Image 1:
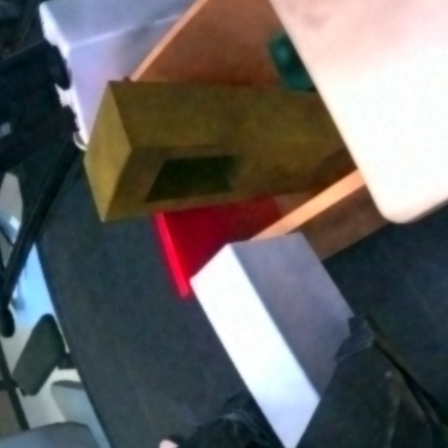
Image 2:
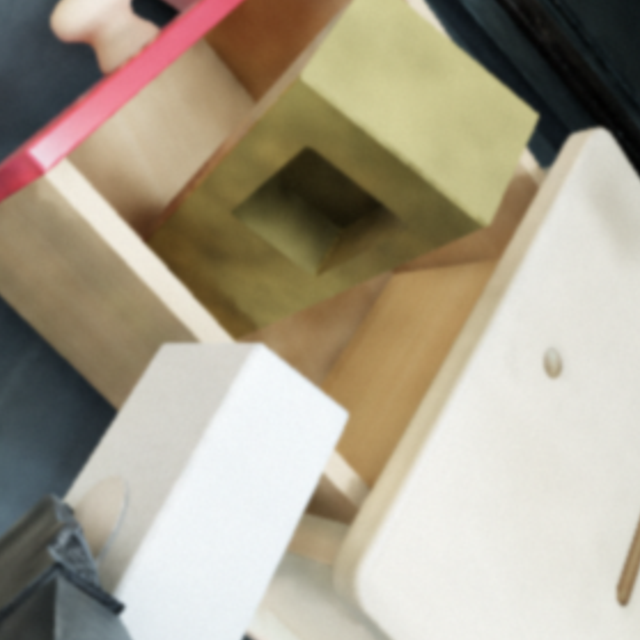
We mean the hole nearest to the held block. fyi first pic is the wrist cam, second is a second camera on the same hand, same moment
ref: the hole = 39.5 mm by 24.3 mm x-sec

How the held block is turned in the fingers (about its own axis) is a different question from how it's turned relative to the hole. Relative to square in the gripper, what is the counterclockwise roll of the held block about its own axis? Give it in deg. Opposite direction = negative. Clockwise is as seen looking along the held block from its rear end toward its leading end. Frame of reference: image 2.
9
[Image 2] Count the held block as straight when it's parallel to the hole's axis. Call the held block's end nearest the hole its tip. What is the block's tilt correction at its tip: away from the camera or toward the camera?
The tip needs 3° away from the camera.
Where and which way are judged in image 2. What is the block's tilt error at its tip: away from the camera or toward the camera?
The tip is off by 3° toward the camera.
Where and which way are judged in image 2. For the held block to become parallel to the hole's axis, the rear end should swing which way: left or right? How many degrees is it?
Left, 1 degree
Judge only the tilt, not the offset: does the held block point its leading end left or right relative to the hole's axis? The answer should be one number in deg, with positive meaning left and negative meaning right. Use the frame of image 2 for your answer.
1
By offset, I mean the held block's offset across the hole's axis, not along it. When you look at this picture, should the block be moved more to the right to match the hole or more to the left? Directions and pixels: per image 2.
left
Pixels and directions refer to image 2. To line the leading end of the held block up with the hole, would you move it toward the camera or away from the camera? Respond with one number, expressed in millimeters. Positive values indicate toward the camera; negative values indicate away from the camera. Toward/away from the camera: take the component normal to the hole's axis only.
0
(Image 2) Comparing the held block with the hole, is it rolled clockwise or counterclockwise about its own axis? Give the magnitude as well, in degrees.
Clockwise, 12 degrees
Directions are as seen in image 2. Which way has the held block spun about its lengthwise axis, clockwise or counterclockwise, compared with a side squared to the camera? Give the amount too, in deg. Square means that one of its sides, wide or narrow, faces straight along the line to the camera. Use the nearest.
Clockwise, 27 degrees
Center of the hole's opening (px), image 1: [203, 177]
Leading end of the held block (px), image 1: [247, 255]
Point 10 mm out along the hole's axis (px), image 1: [214, 200]
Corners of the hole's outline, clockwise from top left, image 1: [165, 159], [262, 153], [233, 191], [143, 203]
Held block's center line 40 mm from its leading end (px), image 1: [314, 365]
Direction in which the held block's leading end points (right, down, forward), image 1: [-0.52, -0.79, 0.32]
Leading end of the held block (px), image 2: [249, 374]
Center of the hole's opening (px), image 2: [311, 219]
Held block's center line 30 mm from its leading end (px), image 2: [159, 534]
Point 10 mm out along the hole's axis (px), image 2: [288, 256]
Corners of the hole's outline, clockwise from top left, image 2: [229, 212], [307, 144], [411, 226], [314, 277]
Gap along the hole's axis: 34 mm
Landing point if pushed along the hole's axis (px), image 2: [333, 232]
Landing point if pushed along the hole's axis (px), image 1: [206, 169]
